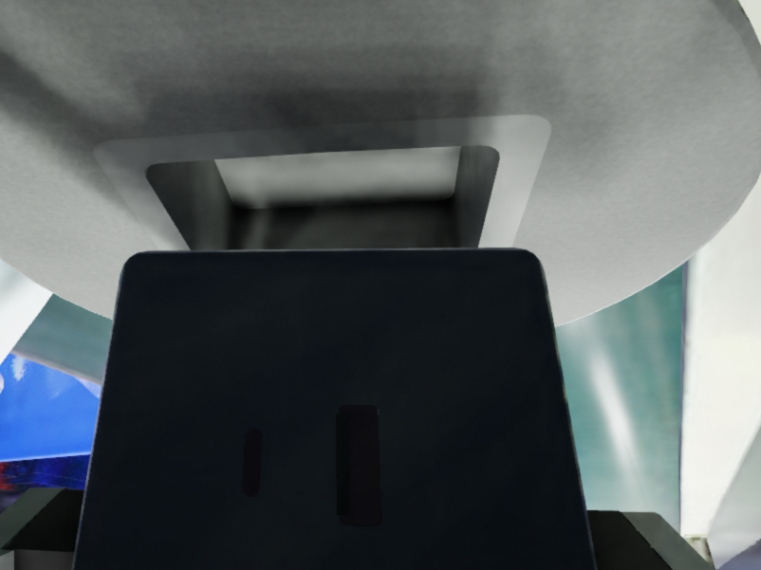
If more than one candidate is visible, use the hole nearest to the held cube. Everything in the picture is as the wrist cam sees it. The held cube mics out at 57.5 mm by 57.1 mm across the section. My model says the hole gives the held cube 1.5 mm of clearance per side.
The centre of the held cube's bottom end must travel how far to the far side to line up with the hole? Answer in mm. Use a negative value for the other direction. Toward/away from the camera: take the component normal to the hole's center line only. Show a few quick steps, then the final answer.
Leading end at [331, 302], hole at [330, 243]
Gap along the axis ≈ 17.4 mm
Pushed straight in, it lands at [332, 219]
Its miss has a component of 24.5 px to the near side
Scale that way ≈ 2.54 px/mm
Offset = 24.5 / 2.54 = 9.6 mm
Final answer: 9.6

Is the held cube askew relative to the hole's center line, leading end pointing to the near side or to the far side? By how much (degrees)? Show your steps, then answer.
If it were straight, the held cube would be seen about 66° from end-on
It's seen about 72° from end-on
Its tail end leans 72 - 66 = 6° to the far side, so its leading end points to the near side
Final answer: 6° to the near side

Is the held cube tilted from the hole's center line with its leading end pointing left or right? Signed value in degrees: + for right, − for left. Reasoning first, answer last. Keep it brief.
Leading end at [331, 302]
30 mm back along its center line: [332, 489]
If it were straight, that would be at [329, 488]
The difference has a component of 2.5 px right
At about 6.58 px/mm, that's 2.5 / 6.58 = 0.4 mm
Its tail end leans asin(0.4 / 30) = 1° that way, so its leading end points left
Final answer: -1

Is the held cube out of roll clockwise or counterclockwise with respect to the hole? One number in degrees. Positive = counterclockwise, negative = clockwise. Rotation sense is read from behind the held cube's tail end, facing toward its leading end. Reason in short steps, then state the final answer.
Across its leading end, its midline runs from [179, 303] to [488, 302]
Matched to the hole, that would run from [182, 306] to [490, 298]
So it's rolled about 4° clockwise
Final answer: -4

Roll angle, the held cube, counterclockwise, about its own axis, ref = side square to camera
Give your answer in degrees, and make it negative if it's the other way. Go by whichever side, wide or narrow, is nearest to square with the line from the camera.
1
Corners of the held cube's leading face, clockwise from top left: [129, 242], [533, 238], [460, 341], [210, 341]
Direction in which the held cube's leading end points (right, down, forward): [0.01, -0.90, 0.44]
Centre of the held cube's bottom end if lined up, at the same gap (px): [329, 323]
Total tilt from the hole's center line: 6°
